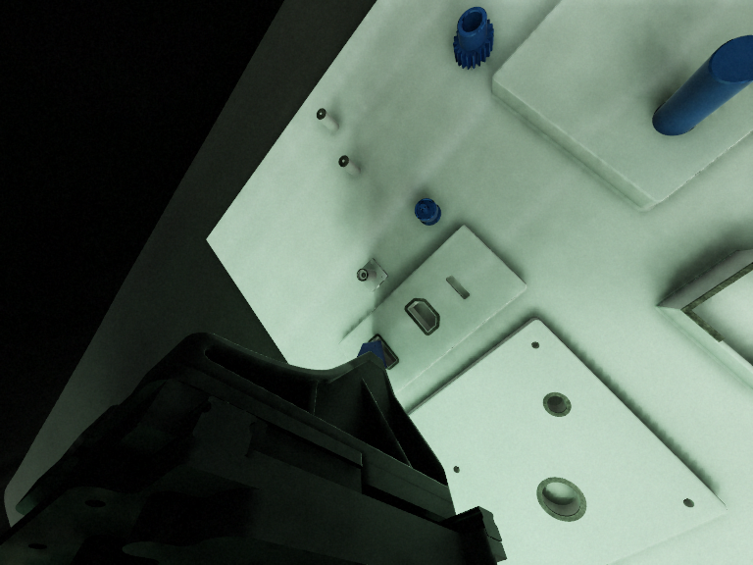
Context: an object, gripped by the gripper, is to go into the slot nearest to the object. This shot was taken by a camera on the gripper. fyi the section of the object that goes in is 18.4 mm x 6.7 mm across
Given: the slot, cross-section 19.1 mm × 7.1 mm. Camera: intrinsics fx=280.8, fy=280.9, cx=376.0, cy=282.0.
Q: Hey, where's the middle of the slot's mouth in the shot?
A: [382, 351]
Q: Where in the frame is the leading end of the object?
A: [379, 354]
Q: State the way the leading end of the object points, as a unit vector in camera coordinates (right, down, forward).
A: [0.34, -0.04, 0.94]
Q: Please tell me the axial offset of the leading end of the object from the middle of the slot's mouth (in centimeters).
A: 0.13
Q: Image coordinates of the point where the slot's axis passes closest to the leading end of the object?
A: [382, 352]
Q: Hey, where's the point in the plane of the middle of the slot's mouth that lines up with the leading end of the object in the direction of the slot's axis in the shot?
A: [380, 353]
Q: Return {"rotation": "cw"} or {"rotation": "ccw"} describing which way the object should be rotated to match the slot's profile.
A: {"rotation": "ccw"}
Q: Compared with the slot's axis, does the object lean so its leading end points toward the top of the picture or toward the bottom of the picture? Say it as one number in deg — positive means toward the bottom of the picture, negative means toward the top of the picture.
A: -2
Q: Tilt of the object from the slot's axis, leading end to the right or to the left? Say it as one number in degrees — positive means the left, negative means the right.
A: 2
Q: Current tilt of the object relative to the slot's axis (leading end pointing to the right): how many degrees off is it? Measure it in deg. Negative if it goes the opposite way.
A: -2
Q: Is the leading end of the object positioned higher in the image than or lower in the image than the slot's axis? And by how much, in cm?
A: 0.16 cm lower
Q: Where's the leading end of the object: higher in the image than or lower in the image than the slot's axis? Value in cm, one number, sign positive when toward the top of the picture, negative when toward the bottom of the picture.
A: -0.16
